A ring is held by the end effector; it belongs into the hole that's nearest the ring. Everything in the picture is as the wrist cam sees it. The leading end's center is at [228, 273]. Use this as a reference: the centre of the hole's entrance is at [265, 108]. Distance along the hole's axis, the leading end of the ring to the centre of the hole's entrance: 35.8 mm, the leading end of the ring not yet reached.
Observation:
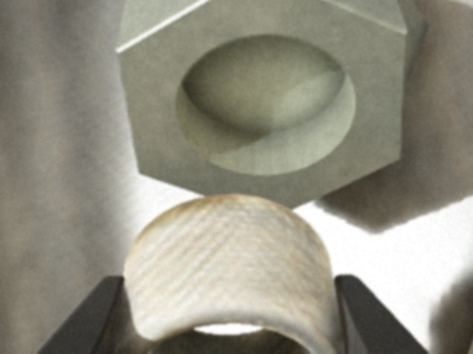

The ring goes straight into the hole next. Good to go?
No. Tilt the ring's back end 5 deg away from the camera, pivoting on its leading end. Move the ring 7 mm right. Then slide it straight in.

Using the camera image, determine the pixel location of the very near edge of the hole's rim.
[264, 33]

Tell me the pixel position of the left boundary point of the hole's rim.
[175, 111]

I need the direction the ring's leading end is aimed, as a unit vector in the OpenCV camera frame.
[-0.02, -0.46, 0.89]

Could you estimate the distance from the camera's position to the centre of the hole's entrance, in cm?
14.6 cm

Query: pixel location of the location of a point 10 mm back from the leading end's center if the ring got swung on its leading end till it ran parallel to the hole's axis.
[228, 334]

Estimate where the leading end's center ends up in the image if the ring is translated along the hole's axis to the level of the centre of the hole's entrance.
[228, 112]
